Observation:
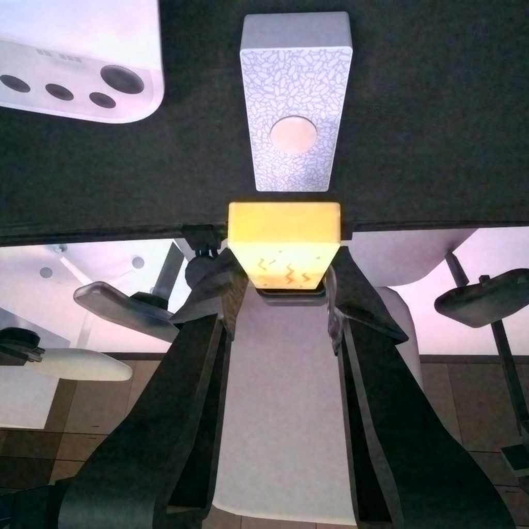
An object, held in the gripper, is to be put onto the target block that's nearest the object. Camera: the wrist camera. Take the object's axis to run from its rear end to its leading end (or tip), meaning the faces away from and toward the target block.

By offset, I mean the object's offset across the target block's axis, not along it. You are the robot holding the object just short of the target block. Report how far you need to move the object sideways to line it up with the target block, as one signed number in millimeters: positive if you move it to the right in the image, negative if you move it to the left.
+2 mm
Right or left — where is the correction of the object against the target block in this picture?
Right
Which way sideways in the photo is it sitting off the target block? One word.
left
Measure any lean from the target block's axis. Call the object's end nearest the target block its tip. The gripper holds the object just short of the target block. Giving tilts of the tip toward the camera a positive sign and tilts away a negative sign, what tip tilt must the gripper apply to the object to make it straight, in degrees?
-18°
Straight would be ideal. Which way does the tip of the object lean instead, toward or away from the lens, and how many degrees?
Toward the lens, 18°
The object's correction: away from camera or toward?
Away from the camera.
